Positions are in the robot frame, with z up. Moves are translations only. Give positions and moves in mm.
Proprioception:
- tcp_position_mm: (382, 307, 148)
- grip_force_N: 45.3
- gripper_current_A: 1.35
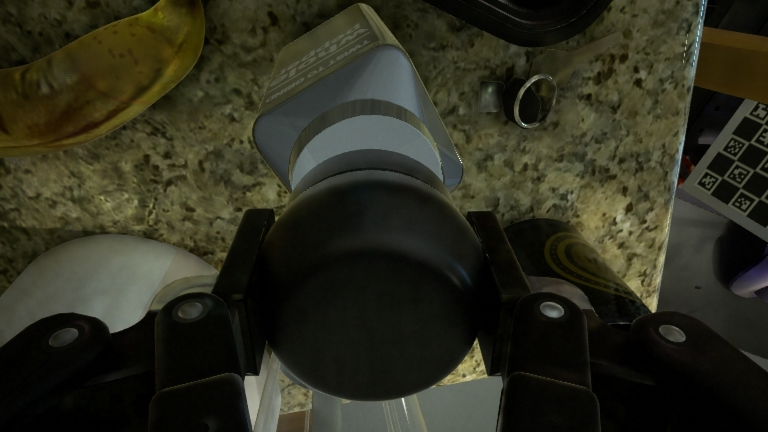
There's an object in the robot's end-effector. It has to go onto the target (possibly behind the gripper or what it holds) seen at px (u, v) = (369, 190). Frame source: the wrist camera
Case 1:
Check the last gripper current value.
1.35 A
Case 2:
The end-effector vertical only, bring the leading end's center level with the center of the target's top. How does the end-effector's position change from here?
(0, 0, -2)
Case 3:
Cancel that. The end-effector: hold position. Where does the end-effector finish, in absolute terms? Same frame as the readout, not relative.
(382, 307, 148)
